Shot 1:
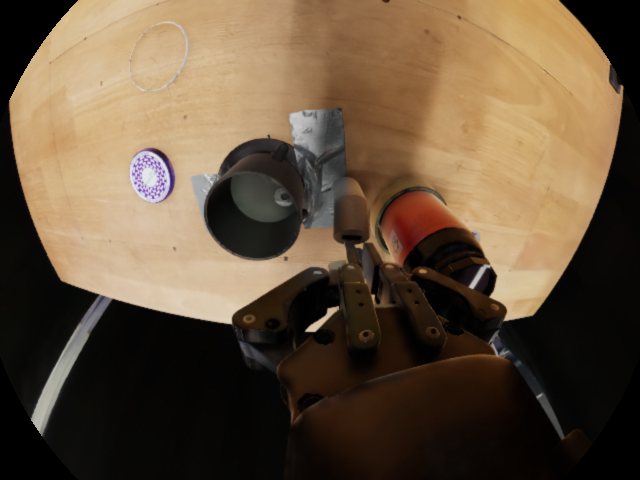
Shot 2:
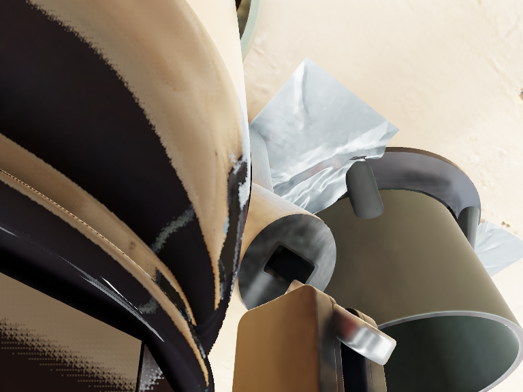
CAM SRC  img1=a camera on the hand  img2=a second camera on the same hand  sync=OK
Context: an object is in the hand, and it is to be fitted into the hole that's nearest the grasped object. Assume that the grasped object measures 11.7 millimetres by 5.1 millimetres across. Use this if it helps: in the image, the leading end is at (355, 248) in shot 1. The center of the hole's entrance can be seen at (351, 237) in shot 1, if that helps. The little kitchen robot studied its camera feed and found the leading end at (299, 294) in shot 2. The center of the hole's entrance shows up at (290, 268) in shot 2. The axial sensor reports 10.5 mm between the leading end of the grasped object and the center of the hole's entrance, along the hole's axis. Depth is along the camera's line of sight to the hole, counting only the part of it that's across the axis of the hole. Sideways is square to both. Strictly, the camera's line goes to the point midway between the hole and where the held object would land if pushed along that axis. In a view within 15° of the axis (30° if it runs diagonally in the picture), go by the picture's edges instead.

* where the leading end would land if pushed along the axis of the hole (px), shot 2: (275, 274)
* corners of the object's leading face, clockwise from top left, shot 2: (290, 276), (318, 292), (307, 312), (278, 296)
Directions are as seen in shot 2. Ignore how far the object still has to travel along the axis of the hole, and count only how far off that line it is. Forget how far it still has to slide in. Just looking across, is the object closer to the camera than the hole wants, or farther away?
closer
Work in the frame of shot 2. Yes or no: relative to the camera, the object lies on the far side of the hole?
No
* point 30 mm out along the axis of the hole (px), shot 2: (372, 332)
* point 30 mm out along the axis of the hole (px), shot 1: (352, 273)
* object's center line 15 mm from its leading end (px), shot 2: (342, 323)
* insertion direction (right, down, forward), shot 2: [-0.47, -0.27, 0.84]
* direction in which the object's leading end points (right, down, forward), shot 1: [0.02, -0.94, 0.34]
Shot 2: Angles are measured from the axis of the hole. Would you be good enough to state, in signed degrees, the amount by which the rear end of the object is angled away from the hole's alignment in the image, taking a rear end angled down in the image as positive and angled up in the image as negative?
-5°
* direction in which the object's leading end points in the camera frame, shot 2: [-0.50, -0.19, 0.85]
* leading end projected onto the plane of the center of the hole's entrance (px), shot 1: (355, 236)
